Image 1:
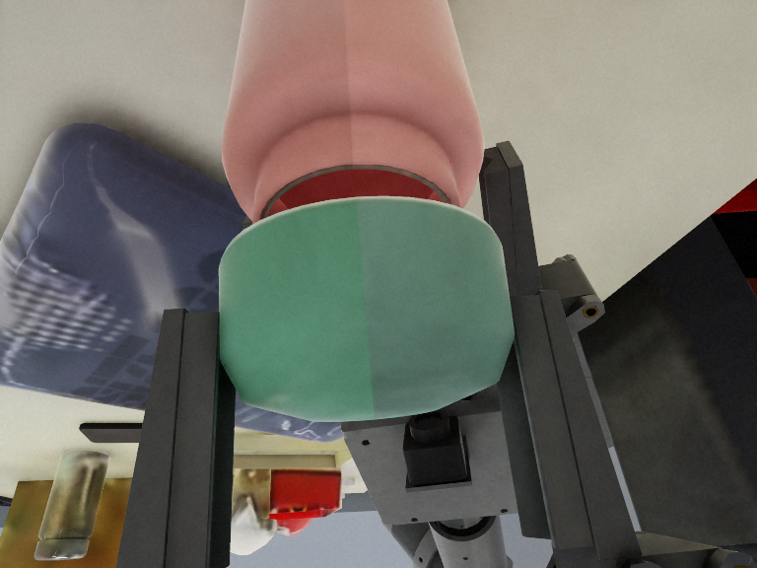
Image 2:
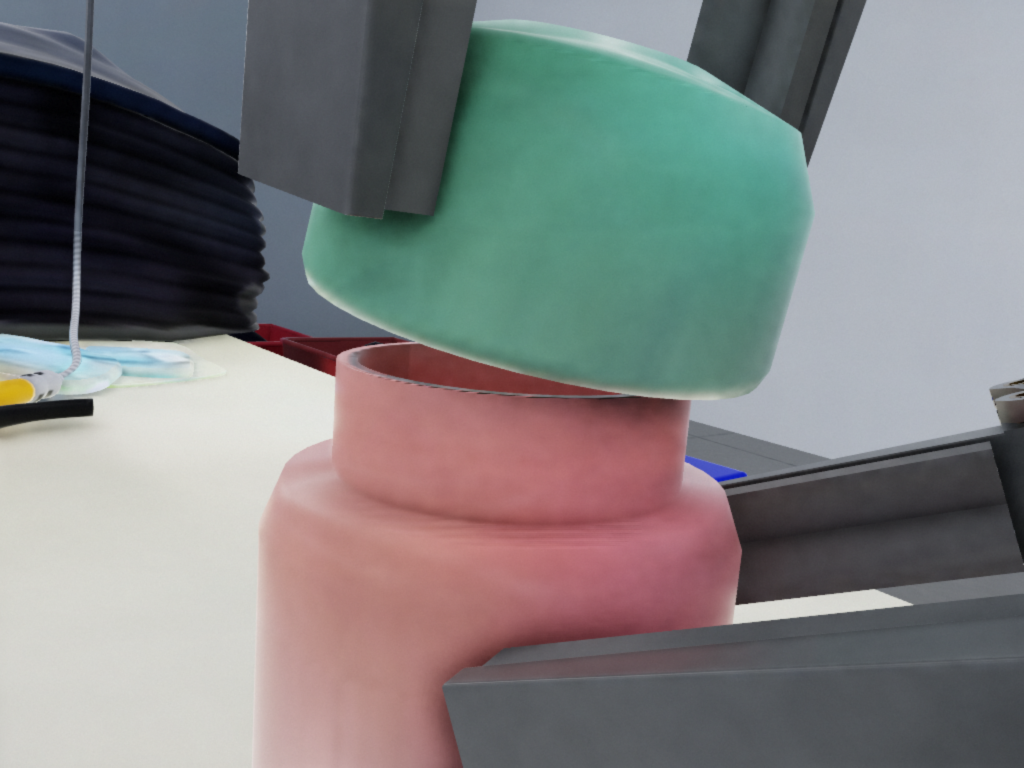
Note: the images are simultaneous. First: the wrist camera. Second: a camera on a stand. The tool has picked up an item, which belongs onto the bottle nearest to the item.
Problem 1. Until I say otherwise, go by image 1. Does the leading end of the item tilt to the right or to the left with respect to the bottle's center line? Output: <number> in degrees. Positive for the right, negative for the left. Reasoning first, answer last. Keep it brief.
Leading end at [362, 263]
30 mm back along its center line: [370, 373]
If it were straight, that would be at [368, 367]
The difference has a component of 2.6 px to the right
At about 4.09 px/mm, that's 2.6 / 4.09 = 0.6 mm
Its rear end leans asin(0.6 / 30) = 1° that way, so its leading end points to the left
Final answer: -1
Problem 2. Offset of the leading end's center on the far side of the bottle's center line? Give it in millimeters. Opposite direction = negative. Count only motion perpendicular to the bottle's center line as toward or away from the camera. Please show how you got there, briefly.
Image 1: leading end at [362, 263], bottle at [358, 234]
Image 2: leading end at [537, 317], bottle at [516, 365]
Let g be the gap along the axis, d the offset away from image 1's camera, and s the offset to the right in image 1
s ≈ 0.5 mm
In image 1 it looks 8.0 mm out along the axis: 0.78 g + 0.62 d = 8.0
In image 2 it looks 7.7 mm out along the axis: 0.99 g - 0.09 d + 0.11 s = 7.7
Solving: g = 8.0 mm, d = 2.9 mm
Final answer: +2.9
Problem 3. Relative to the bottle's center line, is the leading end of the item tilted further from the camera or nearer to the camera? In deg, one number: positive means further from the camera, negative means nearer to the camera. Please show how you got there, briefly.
If it were straight, the item would be seen about 55° from end-on
It's seen about 67° from end-on
Its rear end leans 67 - 55 = 12° further from the camera, so its leading end points nearer to the camera
Final answer: -12
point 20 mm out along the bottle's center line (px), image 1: [362, 296]
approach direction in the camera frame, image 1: [-0.06, -0.85, 0.53]
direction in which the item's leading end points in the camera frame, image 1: [-0.08, -0.93, 0.35]
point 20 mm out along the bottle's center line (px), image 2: [526, 238]
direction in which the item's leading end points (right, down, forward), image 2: [-0.24, 0.93, 0.27]
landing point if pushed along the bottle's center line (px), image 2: [533, 368]
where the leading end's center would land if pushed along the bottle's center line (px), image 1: [361, 240]
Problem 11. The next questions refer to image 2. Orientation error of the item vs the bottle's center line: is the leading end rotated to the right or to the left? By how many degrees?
left, 10 degrees
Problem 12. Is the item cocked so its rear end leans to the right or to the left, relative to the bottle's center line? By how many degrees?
right, 10 degrees
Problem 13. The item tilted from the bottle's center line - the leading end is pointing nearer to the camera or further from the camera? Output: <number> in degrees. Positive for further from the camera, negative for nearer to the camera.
+6
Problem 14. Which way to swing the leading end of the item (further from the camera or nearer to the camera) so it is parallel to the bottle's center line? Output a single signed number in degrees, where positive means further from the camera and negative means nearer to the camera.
-6
